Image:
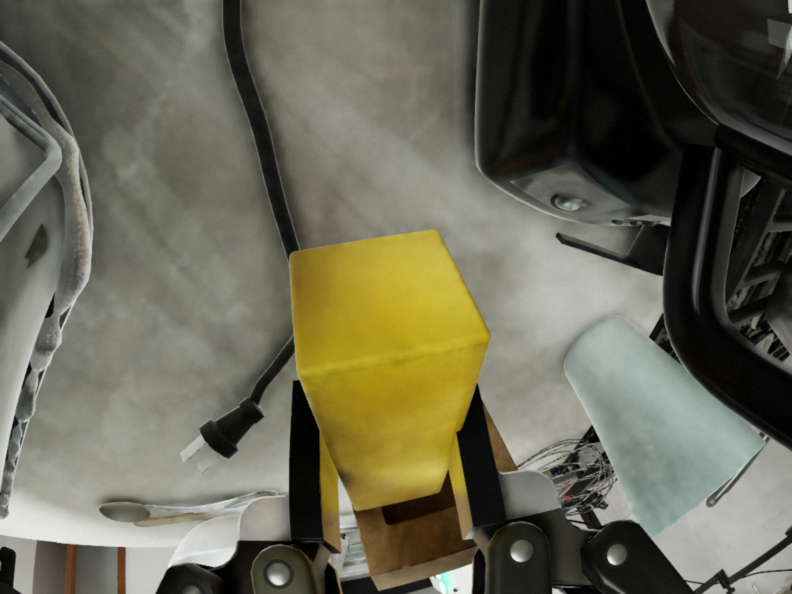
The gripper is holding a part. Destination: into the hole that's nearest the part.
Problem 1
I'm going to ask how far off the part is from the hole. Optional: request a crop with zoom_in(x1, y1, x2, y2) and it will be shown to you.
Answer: zoom_in(130, 174, 550, 594)
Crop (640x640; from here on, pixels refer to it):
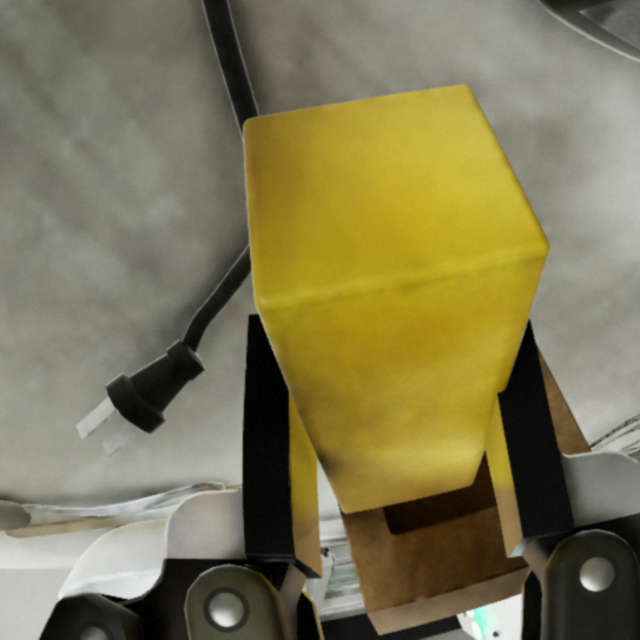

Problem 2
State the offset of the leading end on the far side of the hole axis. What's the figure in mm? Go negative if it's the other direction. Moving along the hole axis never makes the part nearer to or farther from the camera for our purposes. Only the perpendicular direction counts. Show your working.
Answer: Leading end at (394, 444), hole at (440, 459)
Gap along the axis ≈ 8.0 mm
Pushed straight in, it lands at (396, 459)
Its miss has a component of 0.7 px further from the camera
Scale that way ≈ 3.88 px/mm
Offset = 0.7 / 3.88 = 0.2 mm
Final answer: +0.2

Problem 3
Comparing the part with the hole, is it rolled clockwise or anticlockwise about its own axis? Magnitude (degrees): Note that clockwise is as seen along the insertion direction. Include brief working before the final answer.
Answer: Across its leading end, its midline runs from (331, 457) to (457, 430)
Matched to the hole, that would run from (331, 459) to (456, 428)
So it's rolled about 2° clockwise
Final answer: Clockwise, 2 degrees

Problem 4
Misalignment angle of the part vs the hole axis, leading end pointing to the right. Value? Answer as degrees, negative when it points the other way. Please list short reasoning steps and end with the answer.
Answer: Leading end at (394, 444)
50 mm back along its center line: (388, 332)
If it were straight, that would be at (380, 299)
The difference has a component of 7.6 px to the right
At about 6.75 px/mm, that's 7.6 / 6.75 = 1.1 mm
Its back end leans asin(1.1 / 50) = 1° that way, so its leading end points to the left
Final answer: -1

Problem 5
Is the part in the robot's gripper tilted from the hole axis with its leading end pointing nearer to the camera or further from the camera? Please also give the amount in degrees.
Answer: Further, 7 degrees

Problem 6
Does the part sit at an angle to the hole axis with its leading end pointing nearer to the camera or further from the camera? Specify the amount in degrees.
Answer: Further, 7 degrees

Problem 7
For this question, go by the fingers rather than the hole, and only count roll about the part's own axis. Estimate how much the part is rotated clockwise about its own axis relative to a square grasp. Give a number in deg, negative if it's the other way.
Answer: -8
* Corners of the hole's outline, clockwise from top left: (358, 421), (482, 389), (528, 495), (390, 536)
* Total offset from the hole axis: 10.0 mm
